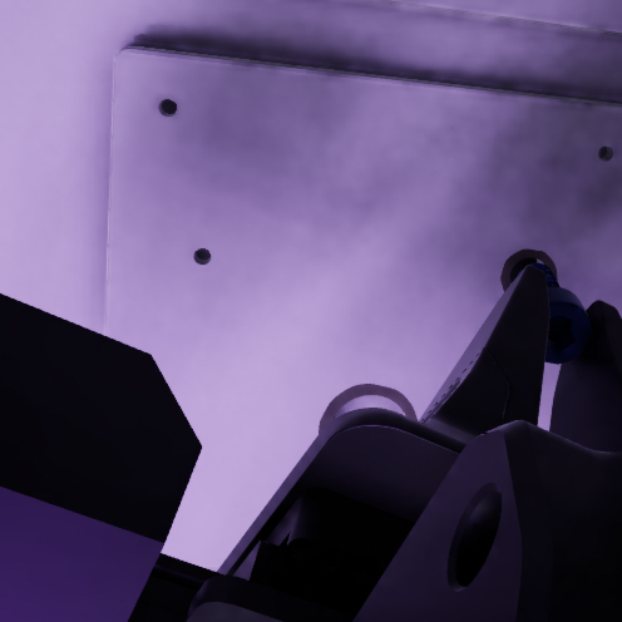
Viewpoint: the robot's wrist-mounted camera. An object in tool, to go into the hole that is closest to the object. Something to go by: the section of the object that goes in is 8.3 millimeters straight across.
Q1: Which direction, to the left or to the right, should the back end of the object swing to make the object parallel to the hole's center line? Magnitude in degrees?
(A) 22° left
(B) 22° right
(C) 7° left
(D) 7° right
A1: D

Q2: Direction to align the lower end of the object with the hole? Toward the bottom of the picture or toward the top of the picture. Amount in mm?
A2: Down, 2.0 mm

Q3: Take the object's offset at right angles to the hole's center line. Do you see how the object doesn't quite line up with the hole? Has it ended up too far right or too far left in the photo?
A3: It's ended up too far left.

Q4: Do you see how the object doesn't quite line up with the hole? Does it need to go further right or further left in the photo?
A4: It needs to go further right.

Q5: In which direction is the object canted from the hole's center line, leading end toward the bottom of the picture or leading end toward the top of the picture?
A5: Up

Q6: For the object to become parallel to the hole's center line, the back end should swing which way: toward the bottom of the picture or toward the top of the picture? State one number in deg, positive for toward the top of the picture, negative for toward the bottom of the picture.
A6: +5

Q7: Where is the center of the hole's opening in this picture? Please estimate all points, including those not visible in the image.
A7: (529, 277)

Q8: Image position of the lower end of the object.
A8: (534, 280)

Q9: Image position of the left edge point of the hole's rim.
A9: (509, 278)

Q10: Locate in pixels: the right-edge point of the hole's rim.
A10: (548, 275)

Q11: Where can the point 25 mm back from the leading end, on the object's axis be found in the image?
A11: (553, 325)

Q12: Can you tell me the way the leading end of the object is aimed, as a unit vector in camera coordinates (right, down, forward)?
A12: [-0.13, -0.33, 0.94]

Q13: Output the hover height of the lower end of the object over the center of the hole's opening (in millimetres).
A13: 10.0 mm

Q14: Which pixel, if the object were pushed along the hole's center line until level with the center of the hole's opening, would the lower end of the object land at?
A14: (523, 268)

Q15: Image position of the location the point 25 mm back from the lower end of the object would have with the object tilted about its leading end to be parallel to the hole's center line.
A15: (568, 314)
